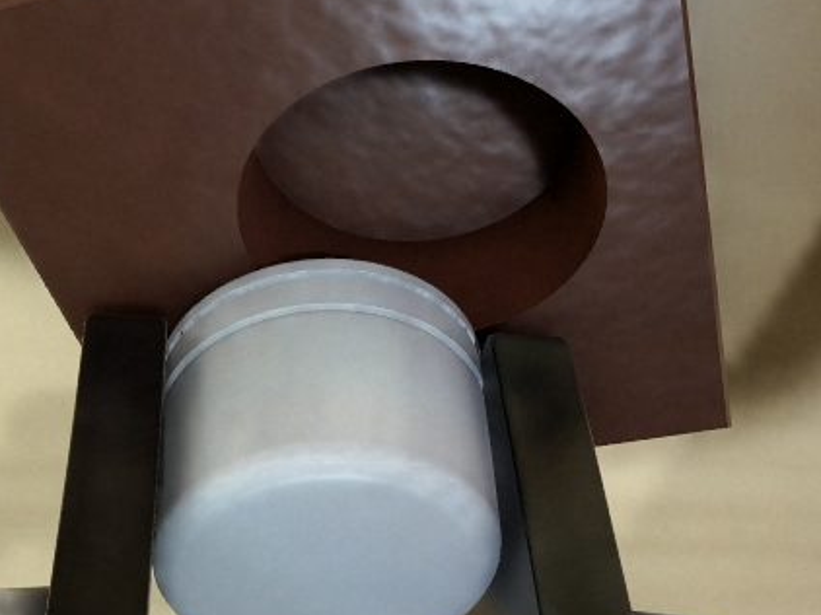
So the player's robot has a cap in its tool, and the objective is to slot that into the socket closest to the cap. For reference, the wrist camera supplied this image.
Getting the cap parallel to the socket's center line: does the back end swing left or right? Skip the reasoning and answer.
left

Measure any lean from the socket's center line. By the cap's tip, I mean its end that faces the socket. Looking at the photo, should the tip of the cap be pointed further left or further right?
It should be pointed further right.

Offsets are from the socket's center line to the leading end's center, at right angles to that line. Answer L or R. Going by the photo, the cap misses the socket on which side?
L

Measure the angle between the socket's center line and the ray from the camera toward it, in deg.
40 degrees

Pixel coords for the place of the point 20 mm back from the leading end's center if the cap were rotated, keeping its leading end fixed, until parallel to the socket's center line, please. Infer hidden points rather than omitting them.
(311, 548)

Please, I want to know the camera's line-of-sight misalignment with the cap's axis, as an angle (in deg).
46 degrees

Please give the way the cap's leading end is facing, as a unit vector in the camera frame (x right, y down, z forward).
[-0.03, -0.63, 0.78]

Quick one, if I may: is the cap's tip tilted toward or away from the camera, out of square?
Away

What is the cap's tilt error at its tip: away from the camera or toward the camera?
The tip is off by 2° away from the camera.

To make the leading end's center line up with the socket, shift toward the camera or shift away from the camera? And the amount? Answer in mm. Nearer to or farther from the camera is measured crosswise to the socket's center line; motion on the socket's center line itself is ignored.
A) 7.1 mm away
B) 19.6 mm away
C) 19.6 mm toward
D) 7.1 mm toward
C

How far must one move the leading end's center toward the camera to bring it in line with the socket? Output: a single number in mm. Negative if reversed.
19.6

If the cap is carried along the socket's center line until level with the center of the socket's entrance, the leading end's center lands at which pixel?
(319, 363)

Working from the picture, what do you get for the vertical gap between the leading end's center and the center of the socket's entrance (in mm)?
1.5 mm

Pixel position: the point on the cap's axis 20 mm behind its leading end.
(330, 544)

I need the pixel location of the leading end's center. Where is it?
(319, 375)

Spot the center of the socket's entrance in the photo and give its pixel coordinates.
(419, 213)
